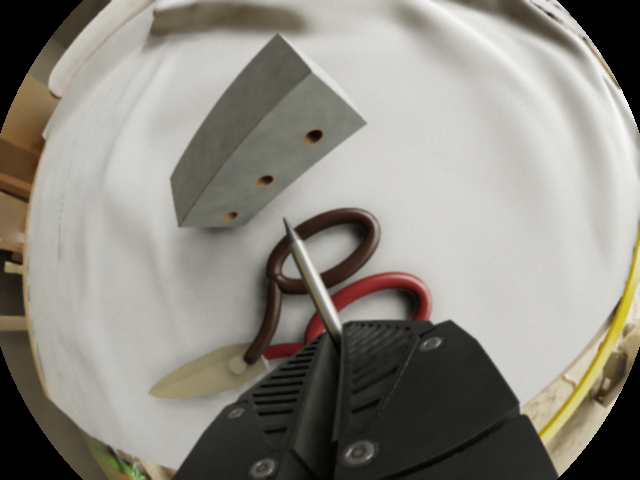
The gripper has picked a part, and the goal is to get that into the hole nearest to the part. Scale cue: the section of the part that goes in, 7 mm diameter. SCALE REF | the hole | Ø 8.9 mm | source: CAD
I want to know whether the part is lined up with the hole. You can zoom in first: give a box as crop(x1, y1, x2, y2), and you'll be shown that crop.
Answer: crop(190, 150, 330, 290)
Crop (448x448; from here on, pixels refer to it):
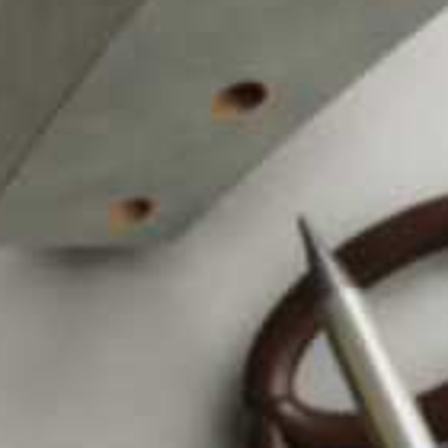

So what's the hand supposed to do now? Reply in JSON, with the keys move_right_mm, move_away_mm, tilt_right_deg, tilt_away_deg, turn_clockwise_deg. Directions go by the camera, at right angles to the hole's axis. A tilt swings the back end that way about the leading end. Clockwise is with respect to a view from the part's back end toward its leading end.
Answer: {"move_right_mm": -1.9, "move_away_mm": -0.1, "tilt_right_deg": 0, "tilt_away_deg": 3, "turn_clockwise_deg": 0}
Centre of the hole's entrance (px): (239, 99)
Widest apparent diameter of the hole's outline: 58 px
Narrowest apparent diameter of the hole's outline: 30 px
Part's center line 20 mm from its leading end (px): (356, 339)
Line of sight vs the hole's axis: 59°
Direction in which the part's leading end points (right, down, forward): [-0.42, -0.87, 0.26]
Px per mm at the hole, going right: 6.5
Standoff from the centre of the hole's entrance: 21.4 mm
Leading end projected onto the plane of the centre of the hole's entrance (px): (250, 95)
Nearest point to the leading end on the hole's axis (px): (288, 219)
